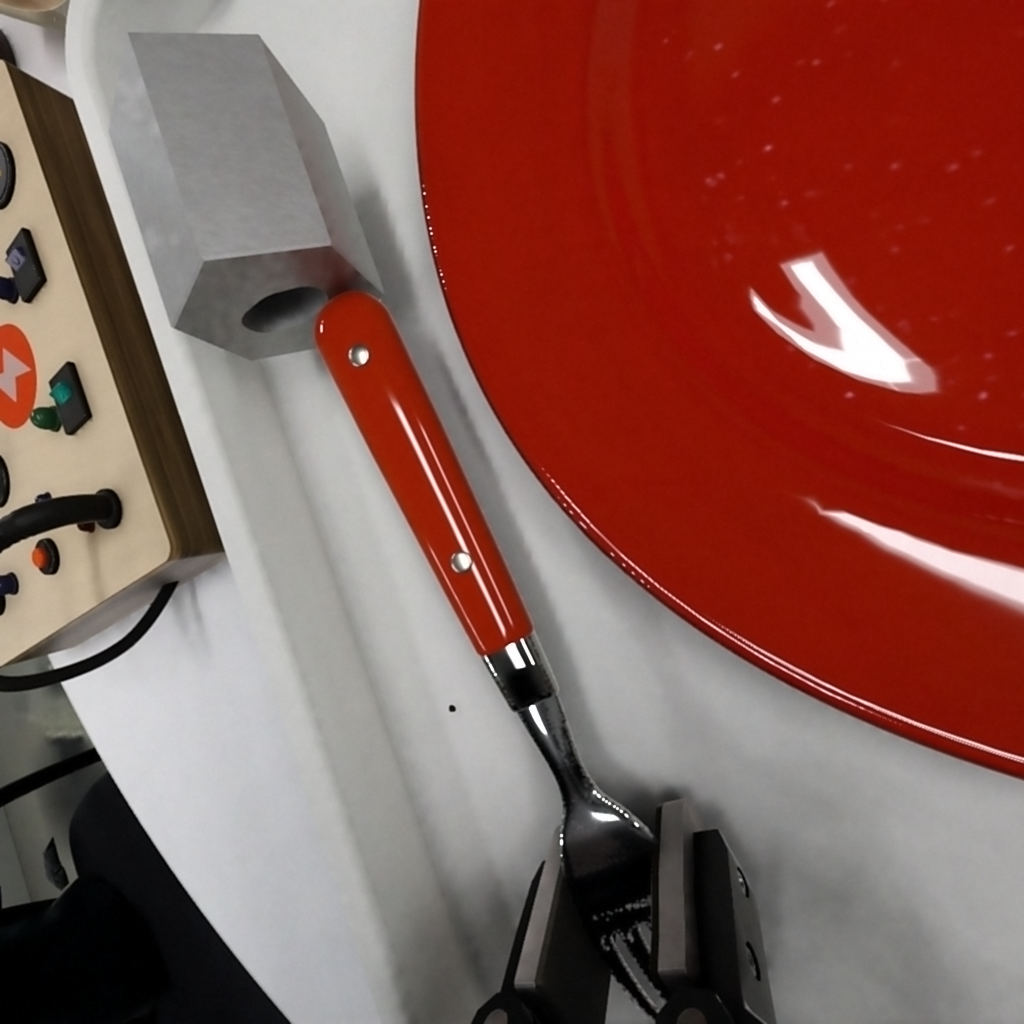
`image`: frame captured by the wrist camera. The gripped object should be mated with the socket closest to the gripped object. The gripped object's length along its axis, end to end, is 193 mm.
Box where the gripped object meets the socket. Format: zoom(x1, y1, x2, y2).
zoom(120, 190, 470, 540)
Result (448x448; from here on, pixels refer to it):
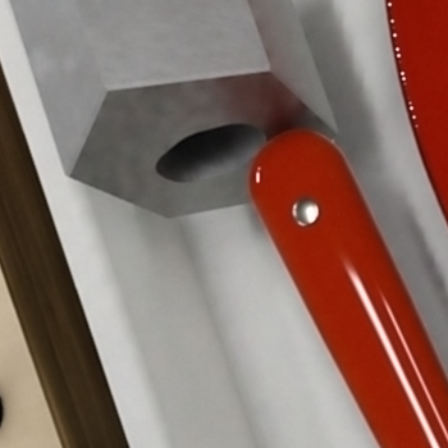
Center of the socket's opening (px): [212, 154]
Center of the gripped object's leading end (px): [279, 139]
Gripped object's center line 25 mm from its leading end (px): [338, 261]
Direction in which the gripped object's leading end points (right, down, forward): [-0.44, -0.90, 0.05]
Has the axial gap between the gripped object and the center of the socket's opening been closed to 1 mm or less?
Yes
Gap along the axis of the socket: 0.4 mm
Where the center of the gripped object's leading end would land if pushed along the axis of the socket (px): [278, 137]
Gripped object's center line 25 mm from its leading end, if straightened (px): [323, 266]
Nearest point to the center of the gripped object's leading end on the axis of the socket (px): [212, 156]
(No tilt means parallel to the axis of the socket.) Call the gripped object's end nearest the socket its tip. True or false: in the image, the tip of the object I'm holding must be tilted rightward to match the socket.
True
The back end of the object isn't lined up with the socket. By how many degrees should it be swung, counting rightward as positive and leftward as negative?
-6.4°
